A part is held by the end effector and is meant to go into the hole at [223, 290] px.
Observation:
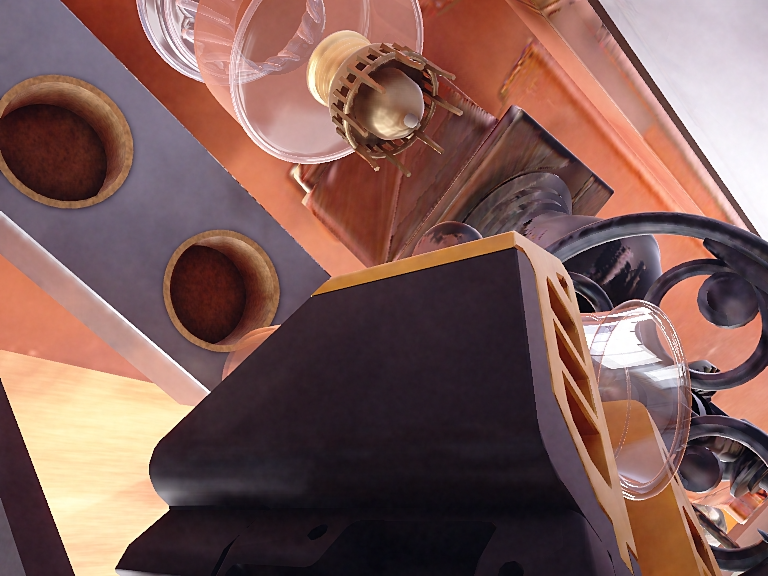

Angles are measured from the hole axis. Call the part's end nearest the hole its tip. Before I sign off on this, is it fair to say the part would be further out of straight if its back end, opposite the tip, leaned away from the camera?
Yes
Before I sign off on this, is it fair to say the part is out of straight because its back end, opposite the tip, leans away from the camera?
Yes
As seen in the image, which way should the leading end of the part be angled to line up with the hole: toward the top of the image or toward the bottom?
bottom
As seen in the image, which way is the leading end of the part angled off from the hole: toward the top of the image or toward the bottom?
top
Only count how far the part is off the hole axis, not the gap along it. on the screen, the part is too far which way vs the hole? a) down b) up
a
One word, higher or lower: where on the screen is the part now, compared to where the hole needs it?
lower
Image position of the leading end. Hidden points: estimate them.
(268, 380)
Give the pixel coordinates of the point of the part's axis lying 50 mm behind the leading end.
(402, 387)
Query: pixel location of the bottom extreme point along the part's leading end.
(271, 434)
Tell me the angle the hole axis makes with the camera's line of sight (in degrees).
22 deg
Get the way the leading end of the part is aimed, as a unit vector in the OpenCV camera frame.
[-0.68, 0.06, 0.73]
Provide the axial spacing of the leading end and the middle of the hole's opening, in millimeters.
26 mm
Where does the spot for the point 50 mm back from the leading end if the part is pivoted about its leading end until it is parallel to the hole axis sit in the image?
(372, 384)
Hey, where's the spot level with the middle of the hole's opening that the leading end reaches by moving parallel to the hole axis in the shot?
(229, 379)
